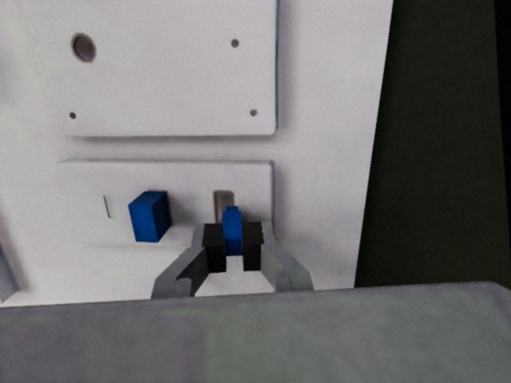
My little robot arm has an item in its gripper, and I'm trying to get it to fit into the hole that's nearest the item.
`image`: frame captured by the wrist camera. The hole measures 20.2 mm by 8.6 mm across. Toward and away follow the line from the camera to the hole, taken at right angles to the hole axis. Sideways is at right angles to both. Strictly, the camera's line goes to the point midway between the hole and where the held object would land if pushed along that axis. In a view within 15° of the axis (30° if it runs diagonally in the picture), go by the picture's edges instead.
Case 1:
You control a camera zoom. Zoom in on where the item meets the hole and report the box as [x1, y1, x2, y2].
[180, 160, 280, 260]
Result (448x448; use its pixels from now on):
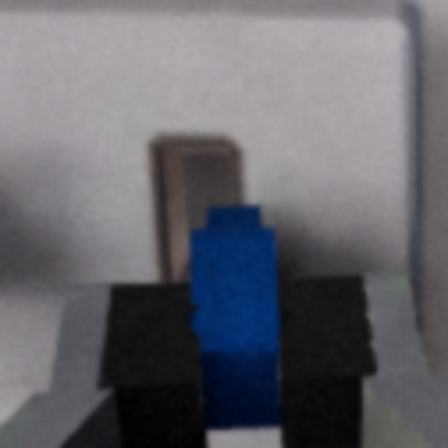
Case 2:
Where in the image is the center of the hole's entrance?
(198, 223)
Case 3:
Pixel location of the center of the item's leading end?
(237, 272)
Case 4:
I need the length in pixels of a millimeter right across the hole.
8.3
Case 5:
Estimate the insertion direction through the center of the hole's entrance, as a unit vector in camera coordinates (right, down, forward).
[0.10, -0.38, 0.92]
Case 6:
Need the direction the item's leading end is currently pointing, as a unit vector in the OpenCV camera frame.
[-0.07, -0.38, 0.92]
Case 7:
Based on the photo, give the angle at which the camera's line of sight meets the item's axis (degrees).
28 degrees
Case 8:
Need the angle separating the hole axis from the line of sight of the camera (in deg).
29 degrees
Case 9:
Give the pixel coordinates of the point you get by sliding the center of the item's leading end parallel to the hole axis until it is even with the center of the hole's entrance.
(240, 264)
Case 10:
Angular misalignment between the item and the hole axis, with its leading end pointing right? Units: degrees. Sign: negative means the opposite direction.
-9
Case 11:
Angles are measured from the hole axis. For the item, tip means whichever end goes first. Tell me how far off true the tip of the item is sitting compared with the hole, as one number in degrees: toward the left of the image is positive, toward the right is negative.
9°
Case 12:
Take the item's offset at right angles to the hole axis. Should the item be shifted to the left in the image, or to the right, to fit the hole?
It should be shifted to the left.
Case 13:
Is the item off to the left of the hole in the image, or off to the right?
It's off to the right.
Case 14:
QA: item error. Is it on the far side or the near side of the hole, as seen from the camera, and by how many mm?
Far side, 3.0 mm
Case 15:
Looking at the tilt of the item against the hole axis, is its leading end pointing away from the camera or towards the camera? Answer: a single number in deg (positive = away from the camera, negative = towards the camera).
4
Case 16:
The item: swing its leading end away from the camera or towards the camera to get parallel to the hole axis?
towards
